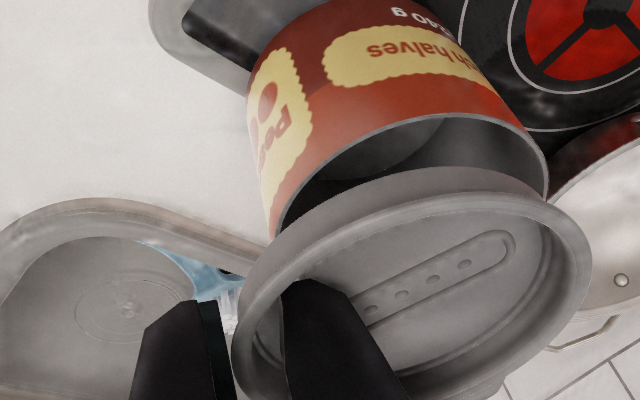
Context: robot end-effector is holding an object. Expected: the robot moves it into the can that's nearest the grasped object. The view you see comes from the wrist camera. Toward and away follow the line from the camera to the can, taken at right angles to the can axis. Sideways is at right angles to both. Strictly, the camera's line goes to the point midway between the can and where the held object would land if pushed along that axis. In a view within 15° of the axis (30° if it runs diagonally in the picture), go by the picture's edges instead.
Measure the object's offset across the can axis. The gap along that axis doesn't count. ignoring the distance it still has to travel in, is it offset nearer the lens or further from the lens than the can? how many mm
nearer the lens, 12.8 mm
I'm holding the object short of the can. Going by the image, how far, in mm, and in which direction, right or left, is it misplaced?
7.5 mm, left
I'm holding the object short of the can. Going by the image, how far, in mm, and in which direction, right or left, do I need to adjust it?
7.5 mm, right
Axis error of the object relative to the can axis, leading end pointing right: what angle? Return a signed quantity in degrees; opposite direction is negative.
-1
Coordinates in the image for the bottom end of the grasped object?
[398, 288]
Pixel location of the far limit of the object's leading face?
[432, 359]
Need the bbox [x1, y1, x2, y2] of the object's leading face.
[236, 163, 552, 378]
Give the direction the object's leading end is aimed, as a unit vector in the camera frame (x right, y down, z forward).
[-0.22, -0.68, 0.70]
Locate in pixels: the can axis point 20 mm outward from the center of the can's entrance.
[444, 299]
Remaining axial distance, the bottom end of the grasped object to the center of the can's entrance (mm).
22.1 mm
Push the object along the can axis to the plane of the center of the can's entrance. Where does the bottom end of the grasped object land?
[367, 208]
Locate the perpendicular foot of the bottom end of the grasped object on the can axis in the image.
[448, 307]
